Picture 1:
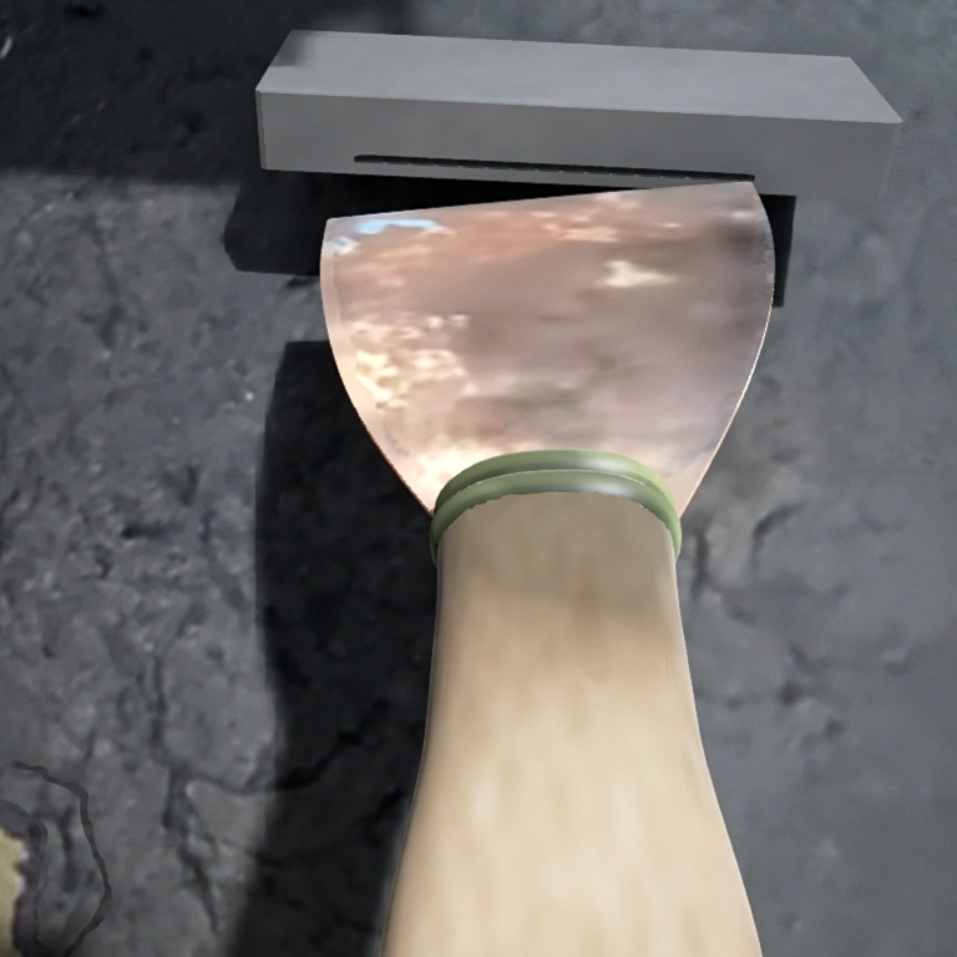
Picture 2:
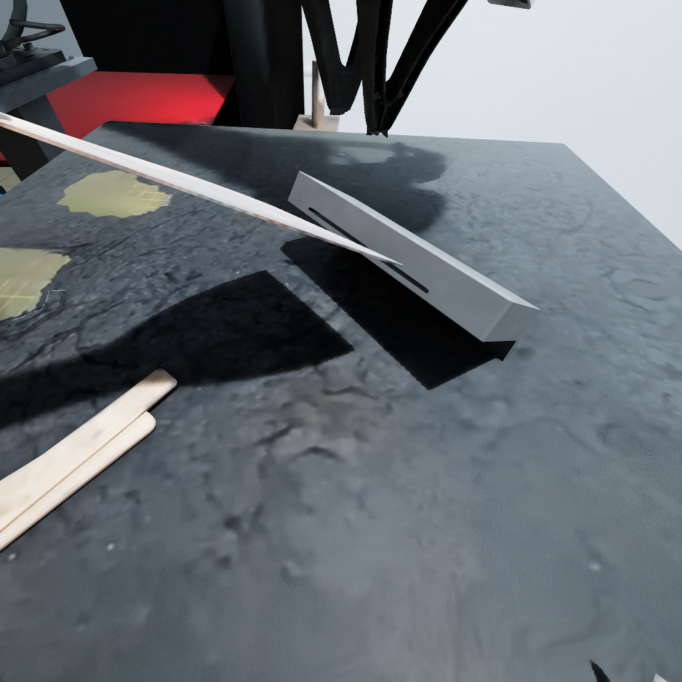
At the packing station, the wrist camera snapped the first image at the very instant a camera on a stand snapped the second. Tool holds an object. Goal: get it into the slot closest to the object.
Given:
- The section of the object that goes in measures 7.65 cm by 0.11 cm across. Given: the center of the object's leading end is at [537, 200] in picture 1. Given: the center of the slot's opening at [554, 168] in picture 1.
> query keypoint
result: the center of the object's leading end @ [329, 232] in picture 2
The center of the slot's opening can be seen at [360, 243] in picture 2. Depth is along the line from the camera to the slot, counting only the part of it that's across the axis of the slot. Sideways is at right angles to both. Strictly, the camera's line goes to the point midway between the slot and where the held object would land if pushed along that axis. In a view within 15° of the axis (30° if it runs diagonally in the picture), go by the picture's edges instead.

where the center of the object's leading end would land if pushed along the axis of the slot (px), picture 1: [536, 168]
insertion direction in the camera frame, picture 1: [0.03, -0.59, 0.81]
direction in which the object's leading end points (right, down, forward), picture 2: [0.66, -0.01, 0.75]
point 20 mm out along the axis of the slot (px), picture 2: [327, 232]
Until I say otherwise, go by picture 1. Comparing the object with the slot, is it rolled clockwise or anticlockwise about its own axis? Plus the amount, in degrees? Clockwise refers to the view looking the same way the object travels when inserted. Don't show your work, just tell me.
8.1° anticlockwise
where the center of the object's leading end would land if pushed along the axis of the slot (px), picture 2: [354, 240]
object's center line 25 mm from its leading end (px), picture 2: [277, 214]
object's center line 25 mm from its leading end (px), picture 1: [538, 259]
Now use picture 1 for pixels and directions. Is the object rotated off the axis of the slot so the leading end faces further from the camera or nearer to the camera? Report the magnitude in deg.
0.2° further
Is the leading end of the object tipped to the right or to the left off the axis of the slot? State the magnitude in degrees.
0.3° right
